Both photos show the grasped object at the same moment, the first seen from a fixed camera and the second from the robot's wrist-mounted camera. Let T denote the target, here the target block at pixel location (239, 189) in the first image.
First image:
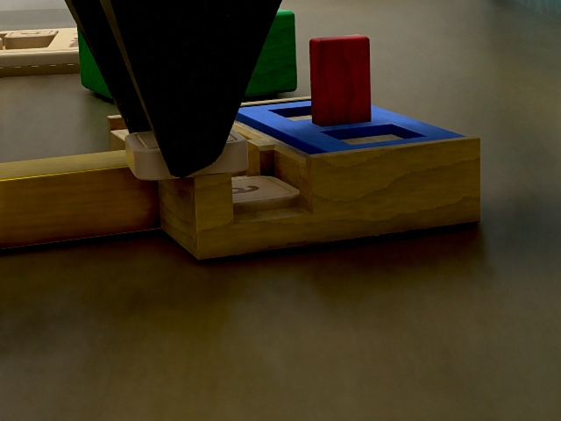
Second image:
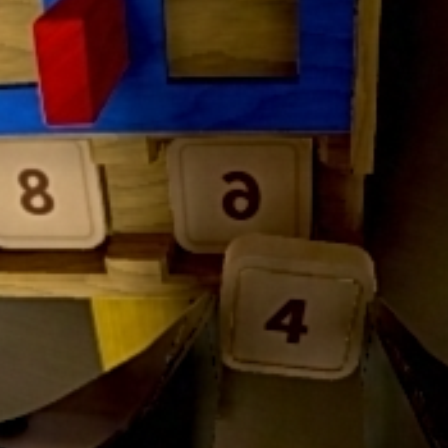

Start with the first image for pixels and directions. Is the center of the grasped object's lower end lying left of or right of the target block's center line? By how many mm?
Left, 13 mm
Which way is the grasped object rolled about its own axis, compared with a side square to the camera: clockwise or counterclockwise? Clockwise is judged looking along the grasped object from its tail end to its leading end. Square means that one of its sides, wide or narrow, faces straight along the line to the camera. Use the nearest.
Counterclockwise
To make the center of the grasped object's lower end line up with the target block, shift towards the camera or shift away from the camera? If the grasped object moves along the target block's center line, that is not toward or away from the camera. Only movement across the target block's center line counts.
Away
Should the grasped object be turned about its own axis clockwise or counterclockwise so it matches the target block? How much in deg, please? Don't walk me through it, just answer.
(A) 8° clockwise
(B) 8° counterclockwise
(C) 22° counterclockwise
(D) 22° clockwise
B
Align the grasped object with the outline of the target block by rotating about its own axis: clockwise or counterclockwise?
Counterclockwise
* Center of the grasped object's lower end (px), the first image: [186, 166]
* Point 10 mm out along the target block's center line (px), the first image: [238, 152]
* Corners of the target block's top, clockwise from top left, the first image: [173, 185], [271, 173], [309, 194], [204, 207]
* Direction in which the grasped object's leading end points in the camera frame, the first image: [0.04, 0.97, 0.23]
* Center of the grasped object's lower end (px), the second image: [293, 297]
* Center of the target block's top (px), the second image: [239, 195]
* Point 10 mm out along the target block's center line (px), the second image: [236, 222]
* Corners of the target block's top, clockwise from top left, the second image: [161, 129], [313, 128], [312, 255], [174, 255]
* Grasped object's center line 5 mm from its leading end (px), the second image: [293, 313]
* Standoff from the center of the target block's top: 10 mm
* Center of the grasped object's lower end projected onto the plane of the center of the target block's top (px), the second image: [294, 268]
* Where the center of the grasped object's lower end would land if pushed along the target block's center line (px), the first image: [188, 205]
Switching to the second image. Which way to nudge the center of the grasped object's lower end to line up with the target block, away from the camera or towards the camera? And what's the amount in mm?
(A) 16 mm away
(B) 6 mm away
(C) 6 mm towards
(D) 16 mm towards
D
